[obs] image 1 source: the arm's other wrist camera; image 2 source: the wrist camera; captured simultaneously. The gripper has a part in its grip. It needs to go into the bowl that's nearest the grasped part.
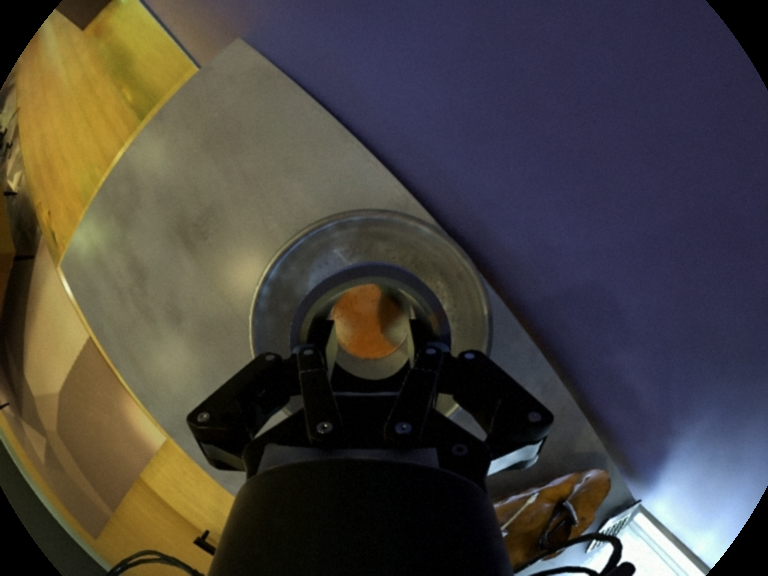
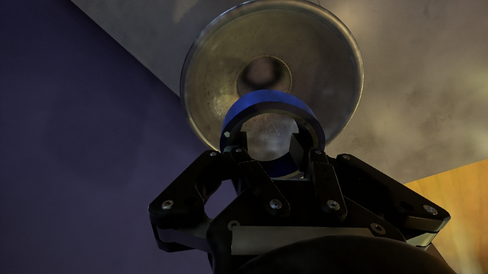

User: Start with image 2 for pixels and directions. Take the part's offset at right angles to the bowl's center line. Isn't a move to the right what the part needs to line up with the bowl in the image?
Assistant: Yes
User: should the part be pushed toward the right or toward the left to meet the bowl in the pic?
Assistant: toward the right
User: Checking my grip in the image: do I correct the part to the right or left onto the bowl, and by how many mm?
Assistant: Right, 2.2 mm
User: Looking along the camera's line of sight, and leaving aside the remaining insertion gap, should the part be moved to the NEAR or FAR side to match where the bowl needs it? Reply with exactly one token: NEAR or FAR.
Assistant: NEAR
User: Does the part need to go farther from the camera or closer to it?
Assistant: Closer to the camera, by 10.0 mm.
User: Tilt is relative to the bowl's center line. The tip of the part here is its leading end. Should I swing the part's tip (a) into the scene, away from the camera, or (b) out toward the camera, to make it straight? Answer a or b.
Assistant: b
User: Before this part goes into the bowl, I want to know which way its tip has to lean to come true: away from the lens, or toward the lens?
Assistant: Toward the lens
